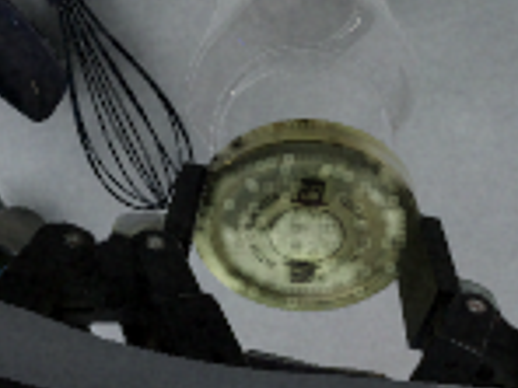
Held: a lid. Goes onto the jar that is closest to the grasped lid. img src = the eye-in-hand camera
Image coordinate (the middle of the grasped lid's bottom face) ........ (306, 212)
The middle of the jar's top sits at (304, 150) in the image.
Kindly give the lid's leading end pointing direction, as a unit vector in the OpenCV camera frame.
[0.04, -0.51, 0.86]

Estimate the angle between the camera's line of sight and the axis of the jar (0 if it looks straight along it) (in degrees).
31

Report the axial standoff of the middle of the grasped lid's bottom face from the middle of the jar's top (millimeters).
22

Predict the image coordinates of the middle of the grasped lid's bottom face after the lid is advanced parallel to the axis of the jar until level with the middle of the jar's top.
(305, 172)

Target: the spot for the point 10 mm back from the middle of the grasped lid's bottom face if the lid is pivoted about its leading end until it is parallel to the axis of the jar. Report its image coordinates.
(306, 233)

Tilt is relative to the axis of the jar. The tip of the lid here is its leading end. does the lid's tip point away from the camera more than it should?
no

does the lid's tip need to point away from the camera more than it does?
yes

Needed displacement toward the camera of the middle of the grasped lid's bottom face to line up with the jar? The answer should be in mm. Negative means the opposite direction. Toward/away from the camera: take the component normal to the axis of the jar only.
9

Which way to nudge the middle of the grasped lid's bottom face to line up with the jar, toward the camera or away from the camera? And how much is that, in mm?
9 mm toward
